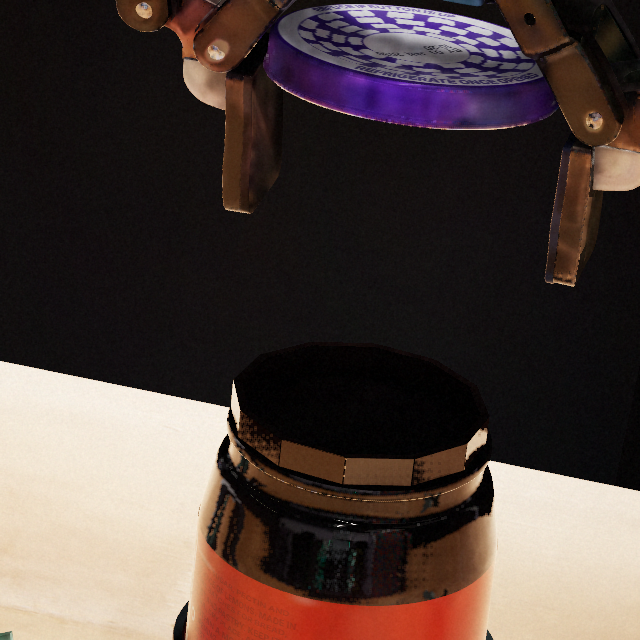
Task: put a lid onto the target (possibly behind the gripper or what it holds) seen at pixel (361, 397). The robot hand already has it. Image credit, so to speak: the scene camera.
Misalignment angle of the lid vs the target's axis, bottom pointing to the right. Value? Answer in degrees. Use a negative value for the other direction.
-1.0
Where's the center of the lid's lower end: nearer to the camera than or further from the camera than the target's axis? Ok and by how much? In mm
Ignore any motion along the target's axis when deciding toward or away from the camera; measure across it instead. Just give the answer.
11.4 mm further
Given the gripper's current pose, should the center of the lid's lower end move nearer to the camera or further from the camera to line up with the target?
nearer
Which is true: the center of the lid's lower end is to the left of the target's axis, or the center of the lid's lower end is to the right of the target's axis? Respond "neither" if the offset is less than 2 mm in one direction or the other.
right
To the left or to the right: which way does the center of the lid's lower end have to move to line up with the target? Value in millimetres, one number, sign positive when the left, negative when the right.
3.2
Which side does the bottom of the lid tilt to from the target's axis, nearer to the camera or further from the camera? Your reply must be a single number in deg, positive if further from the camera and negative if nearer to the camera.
-3.8
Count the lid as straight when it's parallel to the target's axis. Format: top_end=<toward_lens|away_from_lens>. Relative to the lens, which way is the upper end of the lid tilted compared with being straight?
top_end=away_from_lens
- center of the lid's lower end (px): (411, 82)
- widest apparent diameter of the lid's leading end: 299 px
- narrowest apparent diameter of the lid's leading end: 82 px
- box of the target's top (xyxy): [233, 341, 487, 459]
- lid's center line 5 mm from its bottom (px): (414, 61)
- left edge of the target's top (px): (234, 382)
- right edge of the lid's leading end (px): (560, 102)
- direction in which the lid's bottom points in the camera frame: [-0.12, 0.92, 0.37]
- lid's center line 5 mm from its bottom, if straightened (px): (414, 61)
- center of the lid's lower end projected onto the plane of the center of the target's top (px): (377, 377)
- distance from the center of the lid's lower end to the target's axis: 11.8 mm
